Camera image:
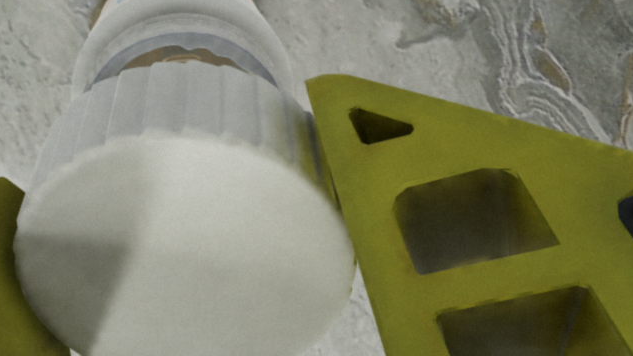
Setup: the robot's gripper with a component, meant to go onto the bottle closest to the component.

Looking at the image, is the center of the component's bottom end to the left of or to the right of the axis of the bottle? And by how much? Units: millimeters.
0 mm
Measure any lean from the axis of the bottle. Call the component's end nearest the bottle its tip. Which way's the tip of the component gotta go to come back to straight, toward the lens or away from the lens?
Away
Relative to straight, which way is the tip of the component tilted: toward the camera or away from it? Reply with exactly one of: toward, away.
toward
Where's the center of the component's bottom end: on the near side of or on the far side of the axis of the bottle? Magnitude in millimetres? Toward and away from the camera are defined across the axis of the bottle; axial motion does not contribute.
0 mm
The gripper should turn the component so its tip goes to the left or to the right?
So the tip goes to the left.
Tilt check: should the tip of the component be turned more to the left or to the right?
left
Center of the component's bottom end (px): [186, 193]
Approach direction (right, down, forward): [0.01, -0.26, 0.97]
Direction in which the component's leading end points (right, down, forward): [0.06, -0.48, 0.88]
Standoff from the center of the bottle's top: 22 mm
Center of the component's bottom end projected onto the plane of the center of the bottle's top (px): [183, 137]
